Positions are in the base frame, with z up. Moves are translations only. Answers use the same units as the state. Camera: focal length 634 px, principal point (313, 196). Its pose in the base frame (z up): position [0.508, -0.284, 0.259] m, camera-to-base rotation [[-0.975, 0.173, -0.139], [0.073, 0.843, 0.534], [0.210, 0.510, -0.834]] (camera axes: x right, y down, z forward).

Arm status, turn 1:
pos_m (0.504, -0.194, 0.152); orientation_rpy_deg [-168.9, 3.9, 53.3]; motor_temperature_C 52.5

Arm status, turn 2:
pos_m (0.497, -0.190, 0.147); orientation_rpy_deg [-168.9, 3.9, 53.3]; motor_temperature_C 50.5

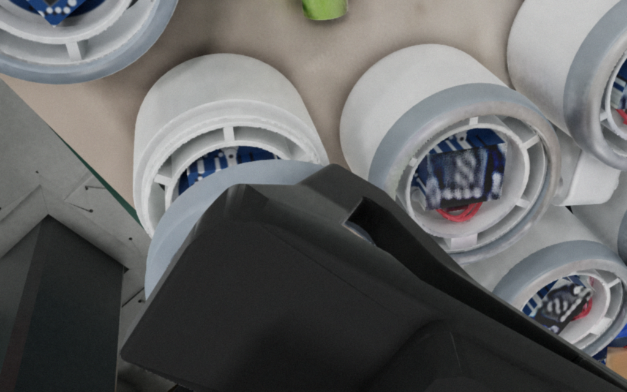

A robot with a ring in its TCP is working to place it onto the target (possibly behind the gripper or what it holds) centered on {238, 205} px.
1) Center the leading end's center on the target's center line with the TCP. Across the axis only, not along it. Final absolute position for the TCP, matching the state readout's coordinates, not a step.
(0.503, -0.187, 0.147)
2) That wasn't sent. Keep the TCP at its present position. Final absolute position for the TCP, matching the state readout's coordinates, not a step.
(0.497, -0.190, 0.147)
